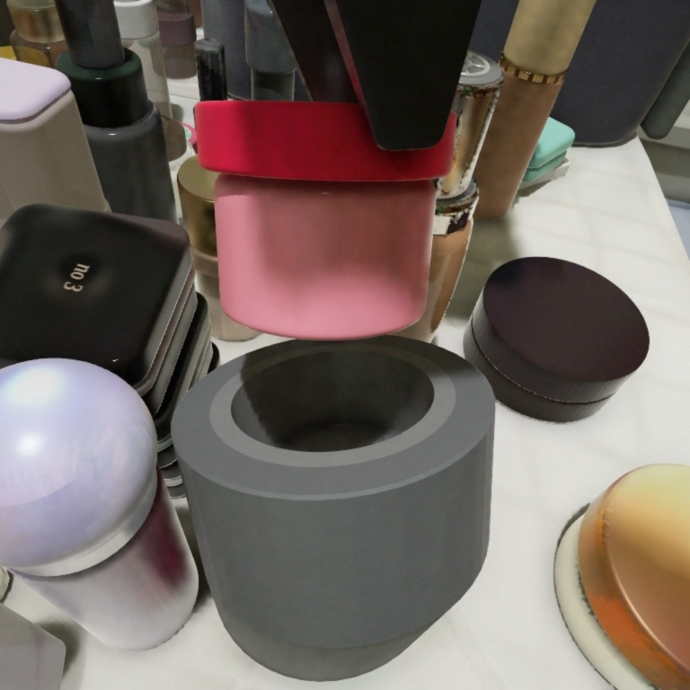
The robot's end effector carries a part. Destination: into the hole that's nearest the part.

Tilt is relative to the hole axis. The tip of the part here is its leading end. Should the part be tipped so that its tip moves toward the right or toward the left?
Its tip should move toward the right.
